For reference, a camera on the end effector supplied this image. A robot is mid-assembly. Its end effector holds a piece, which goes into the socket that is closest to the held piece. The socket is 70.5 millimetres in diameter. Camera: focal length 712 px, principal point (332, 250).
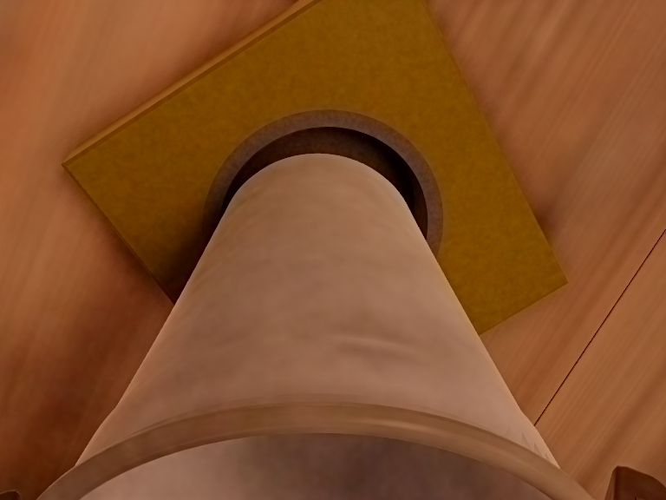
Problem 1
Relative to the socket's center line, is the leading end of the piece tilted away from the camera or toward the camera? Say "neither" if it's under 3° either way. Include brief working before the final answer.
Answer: Leading end at (318, 238)
50 mm back along its center line: (317, 338)
If it were straight, that would be at (341, 307)
The difference has a component of 23.9 px away from the camera
At about 3.37 px/mm, that's 23.9 / 3.37 = 7.1 mm
Its back end leans asin(7.1 / 50) = 8° that way, so its leading end points toward the camera
Answer: Toward
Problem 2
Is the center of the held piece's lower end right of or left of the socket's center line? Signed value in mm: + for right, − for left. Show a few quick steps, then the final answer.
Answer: Leading end at (318, 238), socket at (325, 231)
Gap along the axis ≈ 7.9 mm
Pushed straight in, it lands at (315, 229)
Its miss has a component of 8.7 px left
Scale that way ≈ 3.0 px/mm
Offset = 8.7 / 3.0 = 2.9 mm
Answer: -2.9
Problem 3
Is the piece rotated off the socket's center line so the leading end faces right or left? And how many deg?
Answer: 10° right
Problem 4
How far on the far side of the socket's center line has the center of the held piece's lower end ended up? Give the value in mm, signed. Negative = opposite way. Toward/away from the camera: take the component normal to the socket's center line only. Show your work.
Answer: Leading end at (318, 238), socket at (325, 231)
Gap along the axis ≈ 7.9 mm
Pushed straight in, it lands at (315, 229)
Its miss has a component of 4.5 px toward the camera
Scale that way ≈ 2.79 px/mm
Offset = 4.5 / 2.79 = 1.6 mm
Answer: -1.6
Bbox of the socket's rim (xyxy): [219, 127, 427, 324]
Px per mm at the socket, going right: 3.0
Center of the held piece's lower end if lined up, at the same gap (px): (328, 239)
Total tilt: 13°
